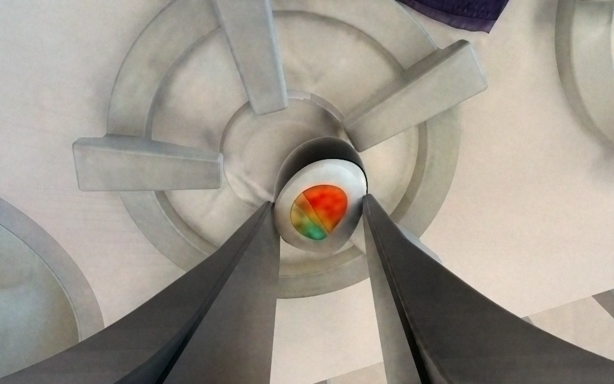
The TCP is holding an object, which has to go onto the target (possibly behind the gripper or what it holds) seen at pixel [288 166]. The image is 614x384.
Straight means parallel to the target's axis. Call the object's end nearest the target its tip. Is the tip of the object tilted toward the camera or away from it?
away
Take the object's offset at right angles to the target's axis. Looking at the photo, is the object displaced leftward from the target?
No
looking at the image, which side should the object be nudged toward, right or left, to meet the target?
left
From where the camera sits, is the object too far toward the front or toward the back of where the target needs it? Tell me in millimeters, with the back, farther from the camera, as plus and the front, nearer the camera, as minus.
+2 mm
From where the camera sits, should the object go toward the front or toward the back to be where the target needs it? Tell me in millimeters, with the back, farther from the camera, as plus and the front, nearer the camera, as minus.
-2 mm
